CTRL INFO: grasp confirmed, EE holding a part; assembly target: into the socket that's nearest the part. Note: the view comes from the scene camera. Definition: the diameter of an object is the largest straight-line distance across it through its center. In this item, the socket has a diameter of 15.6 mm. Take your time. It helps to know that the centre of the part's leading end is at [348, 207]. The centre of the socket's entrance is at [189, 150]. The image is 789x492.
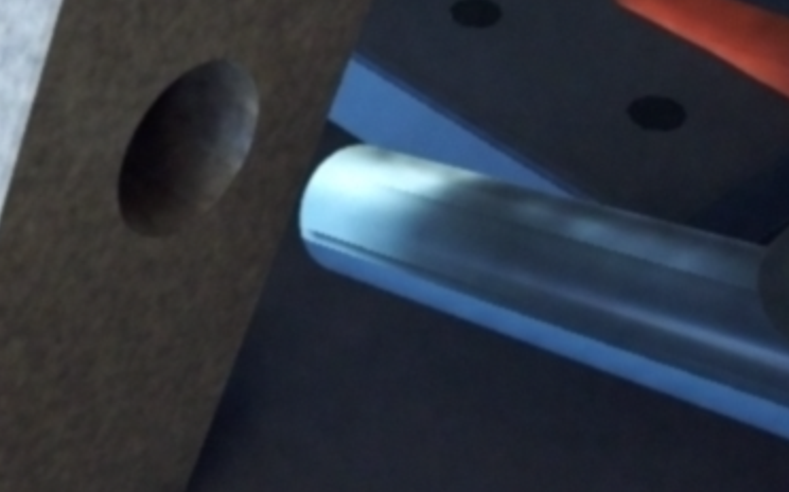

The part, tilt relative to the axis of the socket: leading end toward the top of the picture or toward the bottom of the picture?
Down

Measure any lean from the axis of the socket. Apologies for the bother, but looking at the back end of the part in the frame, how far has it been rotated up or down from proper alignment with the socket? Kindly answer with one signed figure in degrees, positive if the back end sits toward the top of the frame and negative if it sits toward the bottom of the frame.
+9°

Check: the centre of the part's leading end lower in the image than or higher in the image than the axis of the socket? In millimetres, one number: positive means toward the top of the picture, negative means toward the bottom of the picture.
2.6

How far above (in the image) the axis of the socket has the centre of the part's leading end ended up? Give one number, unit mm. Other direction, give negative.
2.6

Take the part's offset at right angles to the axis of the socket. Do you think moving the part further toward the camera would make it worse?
No

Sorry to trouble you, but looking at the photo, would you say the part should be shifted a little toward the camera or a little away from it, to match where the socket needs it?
toward

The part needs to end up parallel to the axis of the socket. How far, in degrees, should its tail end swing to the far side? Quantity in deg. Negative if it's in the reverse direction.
20
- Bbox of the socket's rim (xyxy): [117, 59, 257, 237]
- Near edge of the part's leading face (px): [304, 184]
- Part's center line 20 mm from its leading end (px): [544, 268]
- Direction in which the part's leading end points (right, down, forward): [-0.47, -0.27, 0.84]
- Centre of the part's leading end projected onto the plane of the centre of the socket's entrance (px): [236, 141]
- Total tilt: 22°
